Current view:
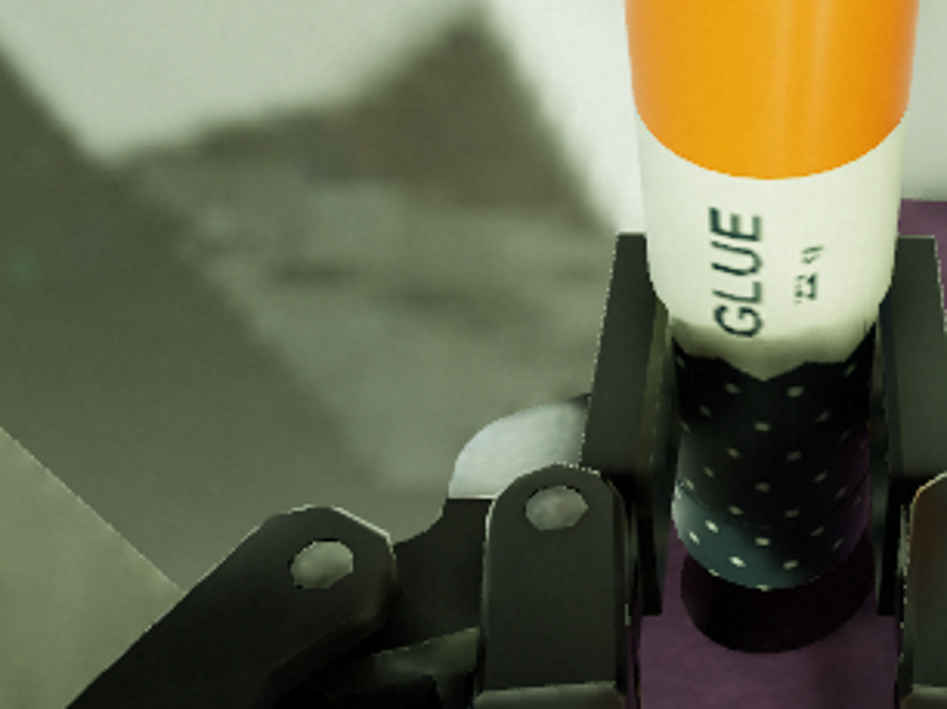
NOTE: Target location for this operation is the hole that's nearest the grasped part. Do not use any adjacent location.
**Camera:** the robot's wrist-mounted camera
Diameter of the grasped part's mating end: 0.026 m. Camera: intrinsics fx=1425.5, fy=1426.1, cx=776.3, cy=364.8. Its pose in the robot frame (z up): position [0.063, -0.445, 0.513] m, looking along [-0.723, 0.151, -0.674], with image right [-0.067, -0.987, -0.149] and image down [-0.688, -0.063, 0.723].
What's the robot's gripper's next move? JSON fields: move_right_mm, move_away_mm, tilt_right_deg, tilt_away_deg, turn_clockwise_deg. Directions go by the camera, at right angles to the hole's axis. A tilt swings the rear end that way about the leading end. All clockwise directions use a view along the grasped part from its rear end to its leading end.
{"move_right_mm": -2.0, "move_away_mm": -6.0, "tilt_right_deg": -11, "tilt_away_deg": 11, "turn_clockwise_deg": 0}
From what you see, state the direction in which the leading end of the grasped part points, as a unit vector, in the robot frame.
[-0.99, 0.07, -0.08]
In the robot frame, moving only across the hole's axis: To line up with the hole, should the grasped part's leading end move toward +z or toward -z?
+z
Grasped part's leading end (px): (770, 505)
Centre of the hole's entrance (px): (779, 565)
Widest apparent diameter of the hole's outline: 206 px
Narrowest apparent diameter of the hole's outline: 160 px
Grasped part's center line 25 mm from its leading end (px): (768, 391)
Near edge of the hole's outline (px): (811, 644)
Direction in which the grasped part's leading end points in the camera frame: [0.01, 0.62, 0.78]
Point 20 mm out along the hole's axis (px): (738, 469)
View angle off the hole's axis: 40 degrees
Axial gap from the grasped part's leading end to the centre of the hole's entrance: 5 mm
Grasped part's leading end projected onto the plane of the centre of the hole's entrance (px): (779, 528)
